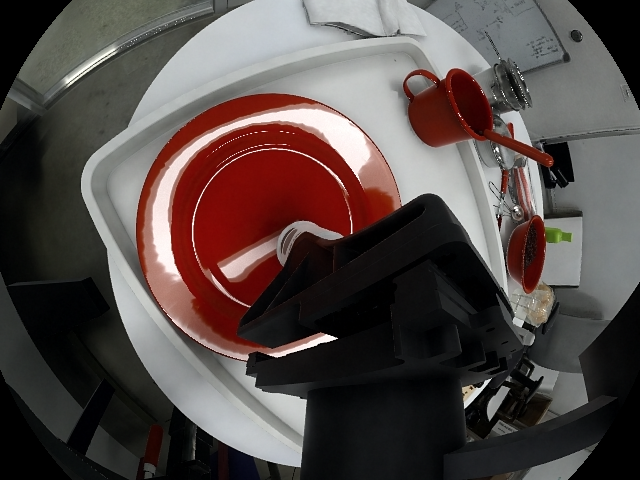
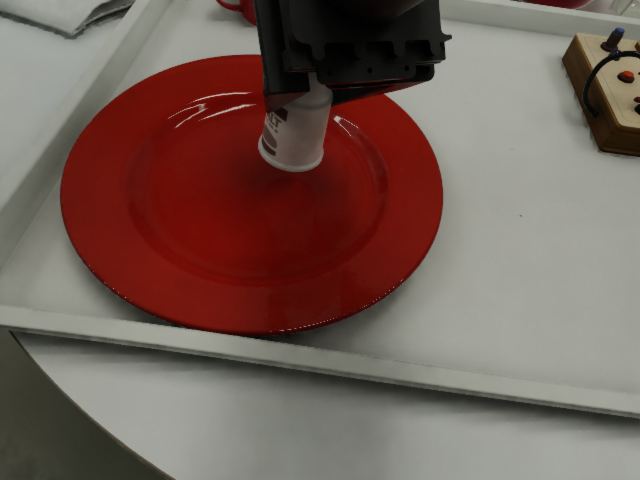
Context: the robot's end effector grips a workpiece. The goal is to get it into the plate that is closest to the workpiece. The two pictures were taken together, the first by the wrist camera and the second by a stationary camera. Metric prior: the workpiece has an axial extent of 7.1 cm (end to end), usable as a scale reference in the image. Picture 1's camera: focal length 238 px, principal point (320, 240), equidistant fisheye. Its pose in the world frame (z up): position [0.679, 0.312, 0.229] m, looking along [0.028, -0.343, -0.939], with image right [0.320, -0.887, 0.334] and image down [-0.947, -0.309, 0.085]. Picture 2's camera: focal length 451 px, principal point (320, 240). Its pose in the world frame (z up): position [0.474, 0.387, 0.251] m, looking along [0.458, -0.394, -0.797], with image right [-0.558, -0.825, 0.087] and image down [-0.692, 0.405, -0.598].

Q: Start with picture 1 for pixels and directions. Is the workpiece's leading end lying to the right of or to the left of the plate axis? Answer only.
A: right
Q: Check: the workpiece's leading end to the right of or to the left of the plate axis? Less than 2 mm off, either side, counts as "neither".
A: right
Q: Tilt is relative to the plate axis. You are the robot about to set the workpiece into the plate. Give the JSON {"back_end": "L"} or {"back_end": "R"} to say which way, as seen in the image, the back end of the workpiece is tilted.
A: {"back_end": "R"}
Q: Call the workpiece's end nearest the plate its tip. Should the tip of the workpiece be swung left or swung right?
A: It should be swung right.
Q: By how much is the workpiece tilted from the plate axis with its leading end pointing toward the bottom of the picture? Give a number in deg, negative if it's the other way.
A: -4
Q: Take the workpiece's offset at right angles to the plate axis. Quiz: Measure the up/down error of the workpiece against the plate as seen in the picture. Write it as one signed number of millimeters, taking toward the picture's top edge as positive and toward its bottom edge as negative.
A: -7 mm
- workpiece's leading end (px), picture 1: (302, 247)
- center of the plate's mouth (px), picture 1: (277, 239)
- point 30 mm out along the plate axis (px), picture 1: (283, 242)
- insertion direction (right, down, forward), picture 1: [-0.33, -0.08, 0.94]
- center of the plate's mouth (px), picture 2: (264, 169)
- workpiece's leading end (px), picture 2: (290, 149)
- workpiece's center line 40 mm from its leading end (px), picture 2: (300, 100)
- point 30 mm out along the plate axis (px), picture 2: (263, 135)
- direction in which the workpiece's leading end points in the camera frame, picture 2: [-0.20, 0.62, 0.76]
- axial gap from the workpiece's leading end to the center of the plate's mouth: 9 mm
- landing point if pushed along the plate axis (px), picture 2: (290, 159)
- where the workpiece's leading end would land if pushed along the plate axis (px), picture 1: (299, 246)
